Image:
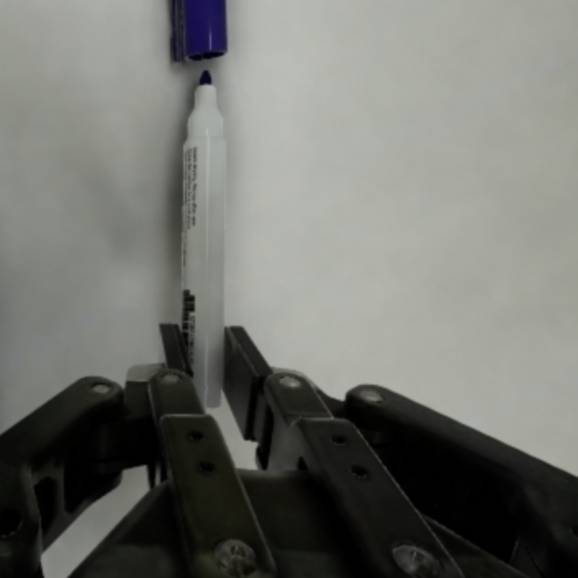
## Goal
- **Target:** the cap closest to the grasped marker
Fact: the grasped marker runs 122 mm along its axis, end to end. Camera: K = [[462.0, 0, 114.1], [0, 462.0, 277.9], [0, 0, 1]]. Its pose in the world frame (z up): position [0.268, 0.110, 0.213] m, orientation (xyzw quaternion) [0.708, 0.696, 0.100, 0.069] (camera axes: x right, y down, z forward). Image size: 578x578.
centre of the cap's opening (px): x=206, y=55
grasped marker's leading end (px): x=205, y=70
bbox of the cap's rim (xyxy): [187, 51, 224, 60]
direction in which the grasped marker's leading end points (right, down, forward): [0.04, -0.99, 0.12]
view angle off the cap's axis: 80°
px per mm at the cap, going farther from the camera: 0.5
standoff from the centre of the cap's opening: 5.0 mm
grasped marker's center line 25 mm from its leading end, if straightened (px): x=208, y=140
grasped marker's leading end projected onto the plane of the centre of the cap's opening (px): x=205, y=56
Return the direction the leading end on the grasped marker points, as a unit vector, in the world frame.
[-0.93, 0.06, -0.35]
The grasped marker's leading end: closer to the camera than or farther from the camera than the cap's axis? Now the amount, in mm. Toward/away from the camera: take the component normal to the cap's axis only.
Hard to tell from this view: somewhere between 3.0 mm closer and 10.0 mm farther. A closer look or another angle would help.
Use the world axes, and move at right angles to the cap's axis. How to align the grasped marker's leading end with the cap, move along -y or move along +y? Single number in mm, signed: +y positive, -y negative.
0.2
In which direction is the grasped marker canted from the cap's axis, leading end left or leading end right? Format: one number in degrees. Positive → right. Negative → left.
3
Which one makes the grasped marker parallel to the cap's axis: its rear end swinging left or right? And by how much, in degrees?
3° right
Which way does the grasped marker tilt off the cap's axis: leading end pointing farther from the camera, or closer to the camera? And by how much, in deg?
22° farther
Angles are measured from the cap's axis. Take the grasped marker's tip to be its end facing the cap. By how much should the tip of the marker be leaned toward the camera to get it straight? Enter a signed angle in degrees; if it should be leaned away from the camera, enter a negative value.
22°
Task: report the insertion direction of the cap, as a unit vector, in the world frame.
[-1.00, -0.08, 0.00]
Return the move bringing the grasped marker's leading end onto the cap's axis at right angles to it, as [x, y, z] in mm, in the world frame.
[0.0, 0.2, 0.3]
